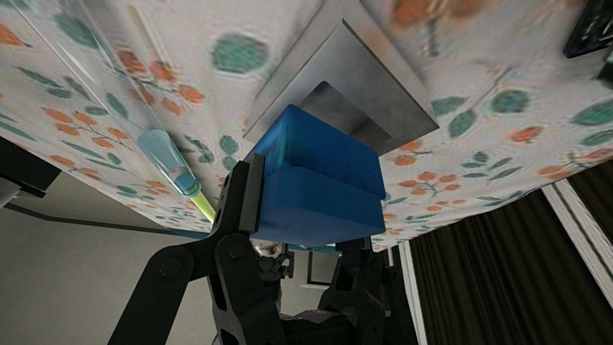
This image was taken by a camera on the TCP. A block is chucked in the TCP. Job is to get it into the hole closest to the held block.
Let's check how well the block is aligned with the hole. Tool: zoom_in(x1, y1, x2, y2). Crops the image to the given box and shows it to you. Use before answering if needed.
zoom_in(170, 0, 500, 330)
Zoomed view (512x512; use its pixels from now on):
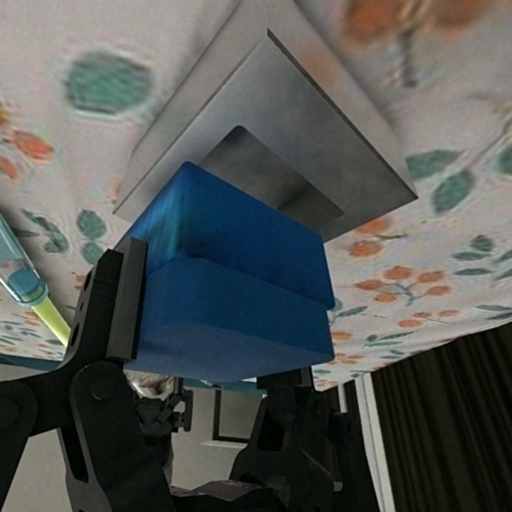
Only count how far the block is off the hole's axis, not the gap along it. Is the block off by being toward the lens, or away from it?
Toward the lens, 6 mm.
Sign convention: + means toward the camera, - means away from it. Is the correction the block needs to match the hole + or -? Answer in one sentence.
The correction is -.
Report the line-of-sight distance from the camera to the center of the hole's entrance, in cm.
14.7 cm
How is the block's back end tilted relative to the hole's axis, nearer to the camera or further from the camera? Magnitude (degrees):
Further, 1.9°
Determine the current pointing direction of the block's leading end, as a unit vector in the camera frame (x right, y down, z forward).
[0.01, -0.87, 0.49]
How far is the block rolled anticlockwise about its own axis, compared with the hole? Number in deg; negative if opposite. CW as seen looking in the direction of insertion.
2.9
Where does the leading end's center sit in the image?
[211, 242]
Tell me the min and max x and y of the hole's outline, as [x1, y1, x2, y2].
[146, 122, 347, 266]
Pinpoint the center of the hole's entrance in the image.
[242, 214]
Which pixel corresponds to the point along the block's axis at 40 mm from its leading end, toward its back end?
[210, 336]
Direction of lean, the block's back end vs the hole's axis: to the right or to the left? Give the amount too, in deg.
Right, 3.8°
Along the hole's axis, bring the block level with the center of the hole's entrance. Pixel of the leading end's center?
[215, 204]
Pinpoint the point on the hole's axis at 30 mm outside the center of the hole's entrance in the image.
[240, 269]
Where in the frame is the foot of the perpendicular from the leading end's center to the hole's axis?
[241, 251]
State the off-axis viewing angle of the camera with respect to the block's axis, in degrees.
55.8°
